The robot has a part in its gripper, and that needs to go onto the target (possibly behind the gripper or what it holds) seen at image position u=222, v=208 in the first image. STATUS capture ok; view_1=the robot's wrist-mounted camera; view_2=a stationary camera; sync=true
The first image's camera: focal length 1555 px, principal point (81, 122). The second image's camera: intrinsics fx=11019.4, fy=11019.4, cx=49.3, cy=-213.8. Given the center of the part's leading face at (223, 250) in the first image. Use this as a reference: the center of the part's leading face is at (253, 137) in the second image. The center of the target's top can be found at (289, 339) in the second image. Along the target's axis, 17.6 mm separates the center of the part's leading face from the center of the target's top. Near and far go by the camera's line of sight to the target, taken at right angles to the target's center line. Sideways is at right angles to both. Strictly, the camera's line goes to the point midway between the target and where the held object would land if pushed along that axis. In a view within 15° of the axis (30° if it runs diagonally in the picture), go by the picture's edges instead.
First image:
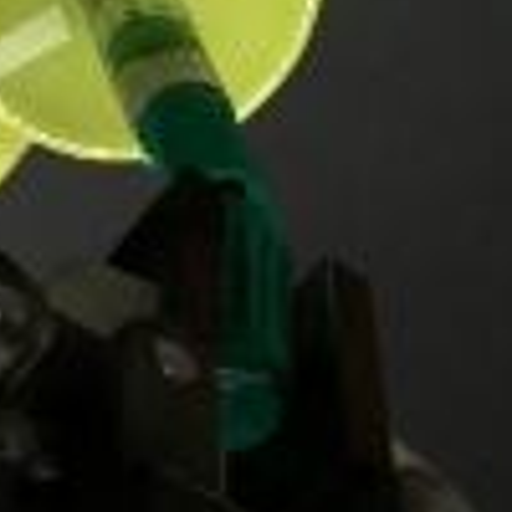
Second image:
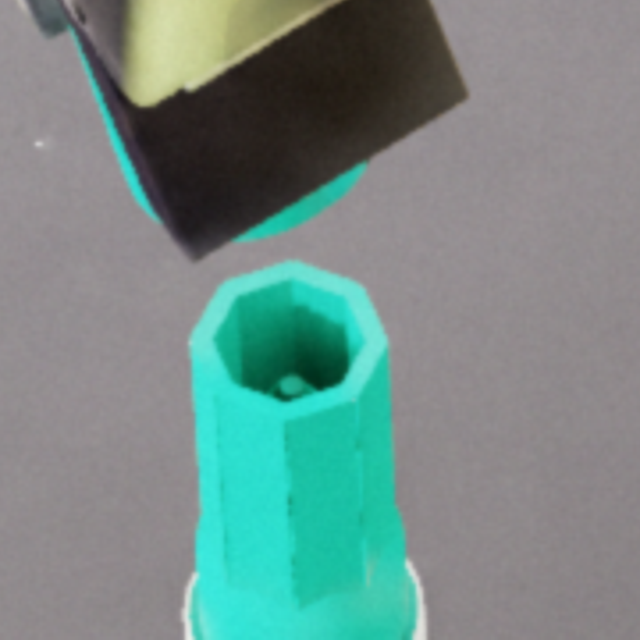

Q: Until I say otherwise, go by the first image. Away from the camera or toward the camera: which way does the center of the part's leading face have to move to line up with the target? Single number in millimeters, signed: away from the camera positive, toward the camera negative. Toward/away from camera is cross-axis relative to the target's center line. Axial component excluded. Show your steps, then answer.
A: The first image: leading end at (223, 250), target at (222, 208)
The second image: leading end at (253, 137), target at (289, 339)
Let g be the gap along the axis, d the offset away from the first image's camera, and s the offset to the right in the first image
s ≈ -2.2 mm
In the first image it looks 4.9 mm out along the axis: 0.45 g + 0.89 d + 0.01 s = 4.9
In the second image it looks 13.3 mm out along the axis: 0.59 g - 0.8 d - 0.13 s = 13.3
Solving: g = 17.5 mm, d = -3.3 mm
Final answer: 3.3
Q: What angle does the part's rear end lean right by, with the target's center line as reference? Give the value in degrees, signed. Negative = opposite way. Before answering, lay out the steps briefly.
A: Leading end at (223, 250)
30 mm back along its center line: (224, 392)
If it were straight, that would be at (273, 367)
The difference has a component of 55.6 px left
At about 8.99 px/mm, that's 55.6 / 8.99 = 6.2 mm
Its rear end leans asin(6.2 / 30) = 12° that way, so its leading end points right
Final answer: -12
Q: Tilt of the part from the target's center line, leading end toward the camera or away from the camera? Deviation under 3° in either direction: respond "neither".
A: neither
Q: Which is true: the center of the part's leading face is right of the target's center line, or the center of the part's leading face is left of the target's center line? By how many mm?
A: Left, 2.2 mm
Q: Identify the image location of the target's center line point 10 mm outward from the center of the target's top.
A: (236, 239)
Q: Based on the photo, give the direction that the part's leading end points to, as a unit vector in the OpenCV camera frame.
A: [0.08, -0.46, 0.89]
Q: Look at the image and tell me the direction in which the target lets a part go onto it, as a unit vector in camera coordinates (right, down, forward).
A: [-0.10, -0.36, 0.93]
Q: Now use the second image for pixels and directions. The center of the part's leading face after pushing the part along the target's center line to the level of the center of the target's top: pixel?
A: (262, 297)
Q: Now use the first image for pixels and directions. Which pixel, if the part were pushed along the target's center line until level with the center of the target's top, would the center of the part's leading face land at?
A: (199, 195)
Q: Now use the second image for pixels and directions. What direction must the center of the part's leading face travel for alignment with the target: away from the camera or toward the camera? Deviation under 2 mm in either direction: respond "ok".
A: Toward
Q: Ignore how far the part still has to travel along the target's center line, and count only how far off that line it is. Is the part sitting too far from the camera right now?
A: Yes
